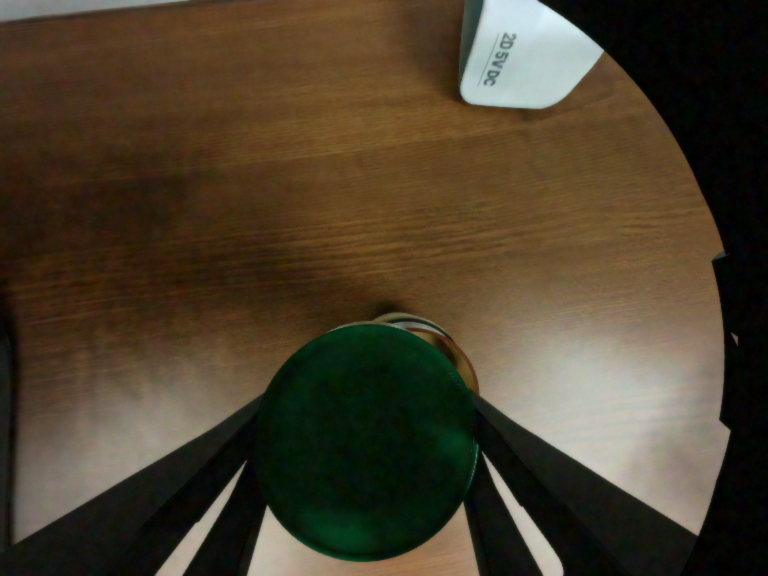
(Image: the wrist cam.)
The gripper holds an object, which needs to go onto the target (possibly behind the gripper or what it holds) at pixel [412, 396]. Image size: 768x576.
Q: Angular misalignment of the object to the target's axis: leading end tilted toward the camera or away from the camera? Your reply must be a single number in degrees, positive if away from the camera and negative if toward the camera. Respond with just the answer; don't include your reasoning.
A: 1.4
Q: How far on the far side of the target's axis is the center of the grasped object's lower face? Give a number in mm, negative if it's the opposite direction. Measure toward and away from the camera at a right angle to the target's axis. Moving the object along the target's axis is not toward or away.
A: -3.0
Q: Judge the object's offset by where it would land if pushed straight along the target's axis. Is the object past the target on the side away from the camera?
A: No
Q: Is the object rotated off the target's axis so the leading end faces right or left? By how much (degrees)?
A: Left, 0.9 deg
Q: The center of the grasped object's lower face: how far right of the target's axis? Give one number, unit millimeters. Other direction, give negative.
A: -18.1
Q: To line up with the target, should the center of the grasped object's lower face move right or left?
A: Right
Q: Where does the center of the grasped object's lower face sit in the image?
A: (369, 408)
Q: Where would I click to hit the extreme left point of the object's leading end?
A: (281, 423)
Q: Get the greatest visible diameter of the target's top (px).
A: 140 px
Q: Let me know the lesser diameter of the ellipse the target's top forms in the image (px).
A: 135 px
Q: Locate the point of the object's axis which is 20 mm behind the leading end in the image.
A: (367, 439)
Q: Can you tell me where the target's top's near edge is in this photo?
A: (402, 327)
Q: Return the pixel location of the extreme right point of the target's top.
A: (479, 385)
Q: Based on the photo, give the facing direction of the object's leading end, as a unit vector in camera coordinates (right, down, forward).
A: [-0.04, 0.08, 1.00]
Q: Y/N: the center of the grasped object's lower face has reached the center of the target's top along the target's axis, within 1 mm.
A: No
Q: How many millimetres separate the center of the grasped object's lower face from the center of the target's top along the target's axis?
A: 11.1 mm
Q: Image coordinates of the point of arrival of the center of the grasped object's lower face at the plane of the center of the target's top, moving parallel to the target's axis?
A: (370, 395)
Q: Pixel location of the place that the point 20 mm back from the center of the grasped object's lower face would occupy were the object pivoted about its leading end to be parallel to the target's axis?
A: (367, 441)
